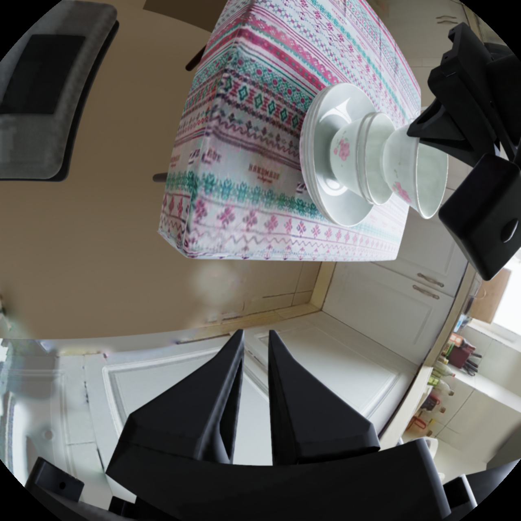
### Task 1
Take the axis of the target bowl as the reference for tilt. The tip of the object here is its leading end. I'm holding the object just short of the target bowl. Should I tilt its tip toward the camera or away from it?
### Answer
Toward the camera.
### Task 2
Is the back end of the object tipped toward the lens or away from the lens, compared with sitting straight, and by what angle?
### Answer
Toward the lens, 9°
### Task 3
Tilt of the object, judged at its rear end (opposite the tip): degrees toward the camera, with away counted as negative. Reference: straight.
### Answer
9°
